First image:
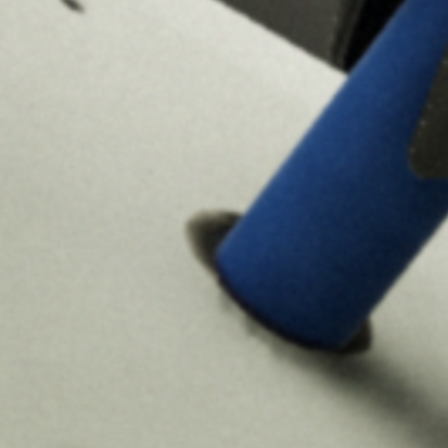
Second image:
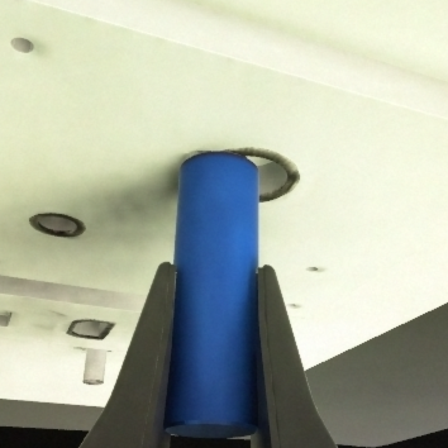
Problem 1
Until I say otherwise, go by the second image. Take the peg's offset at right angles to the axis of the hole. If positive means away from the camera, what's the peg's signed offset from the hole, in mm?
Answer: -4.2 mm
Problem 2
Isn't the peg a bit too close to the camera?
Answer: Yes
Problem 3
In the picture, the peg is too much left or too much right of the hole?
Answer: Too much left
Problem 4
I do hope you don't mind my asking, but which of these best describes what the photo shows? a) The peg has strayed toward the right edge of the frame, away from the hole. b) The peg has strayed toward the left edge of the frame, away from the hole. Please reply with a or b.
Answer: b
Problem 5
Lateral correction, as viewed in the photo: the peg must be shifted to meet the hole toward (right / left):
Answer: Right
